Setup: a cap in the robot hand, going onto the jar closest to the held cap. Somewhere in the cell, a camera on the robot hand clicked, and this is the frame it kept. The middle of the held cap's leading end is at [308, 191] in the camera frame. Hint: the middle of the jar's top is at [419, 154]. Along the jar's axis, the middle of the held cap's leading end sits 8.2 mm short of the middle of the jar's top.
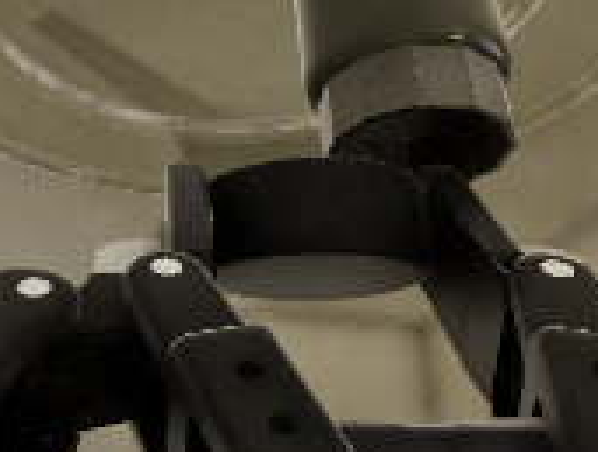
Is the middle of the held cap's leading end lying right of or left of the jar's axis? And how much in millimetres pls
22.0 mm left

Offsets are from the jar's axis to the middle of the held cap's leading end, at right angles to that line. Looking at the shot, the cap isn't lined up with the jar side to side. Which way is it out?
Left

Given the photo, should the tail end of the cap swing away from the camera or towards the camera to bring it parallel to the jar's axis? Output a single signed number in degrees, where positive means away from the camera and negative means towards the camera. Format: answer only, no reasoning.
-9

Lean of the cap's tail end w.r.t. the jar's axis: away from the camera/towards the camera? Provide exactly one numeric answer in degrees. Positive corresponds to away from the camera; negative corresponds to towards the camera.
9

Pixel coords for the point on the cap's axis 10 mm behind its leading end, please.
[311, 242]

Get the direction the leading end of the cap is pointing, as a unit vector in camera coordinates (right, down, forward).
[0.01, -0.92, 0.40]

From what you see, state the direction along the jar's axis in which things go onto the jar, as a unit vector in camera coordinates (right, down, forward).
[0.00, -0.84, 0.54]

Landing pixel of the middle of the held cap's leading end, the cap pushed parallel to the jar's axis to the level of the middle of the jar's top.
[304, 154]

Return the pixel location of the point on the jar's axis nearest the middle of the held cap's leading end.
[426, 191]

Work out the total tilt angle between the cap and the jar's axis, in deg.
9
